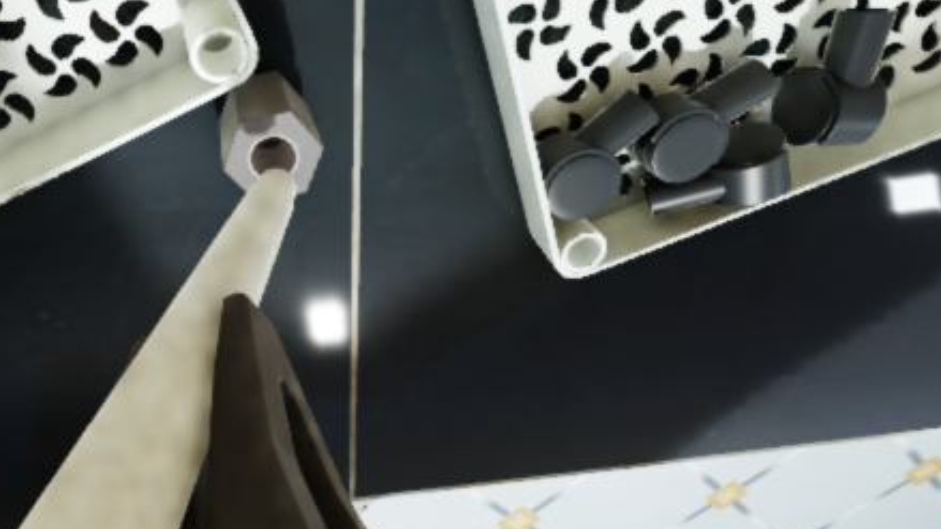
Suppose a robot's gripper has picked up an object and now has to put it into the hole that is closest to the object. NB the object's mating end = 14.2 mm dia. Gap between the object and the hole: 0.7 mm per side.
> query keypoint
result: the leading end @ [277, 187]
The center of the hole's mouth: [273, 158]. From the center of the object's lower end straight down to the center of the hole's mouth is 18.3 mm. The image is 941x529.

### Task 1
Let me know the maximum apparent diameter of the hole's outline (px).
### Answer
46
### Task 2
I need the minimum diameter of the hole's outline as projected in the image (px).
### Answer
42
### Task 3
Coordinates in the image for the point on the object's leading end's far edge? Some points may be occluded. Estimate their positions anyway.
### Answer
[280, 206]
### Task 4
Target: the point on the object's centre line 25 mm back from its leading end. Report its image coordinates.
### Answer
[266, 208]
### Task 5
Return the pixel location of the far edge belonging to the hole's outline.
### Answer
[278, 179]
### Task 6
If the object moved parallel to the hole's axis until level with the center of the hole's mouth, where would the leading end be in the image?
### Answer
[271, 164]
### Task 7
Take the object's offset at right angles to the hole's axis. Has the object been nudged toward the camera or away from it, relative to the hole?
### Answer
Away from it
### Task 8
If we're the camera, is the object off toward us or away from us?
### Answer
away from us
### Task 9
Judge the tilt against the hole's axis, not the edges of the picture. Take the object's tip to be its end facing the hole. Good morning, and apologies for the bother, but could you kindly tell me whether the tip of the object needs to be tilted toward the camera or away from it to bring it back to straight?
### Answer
Toward
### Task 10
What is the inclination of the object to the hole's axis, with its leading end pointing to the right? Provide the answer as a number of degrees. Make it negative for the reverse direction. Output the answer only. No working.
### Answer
9.9
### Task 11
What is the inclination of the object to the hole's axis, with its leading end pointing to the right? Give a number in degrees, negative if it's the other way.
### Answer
9.9
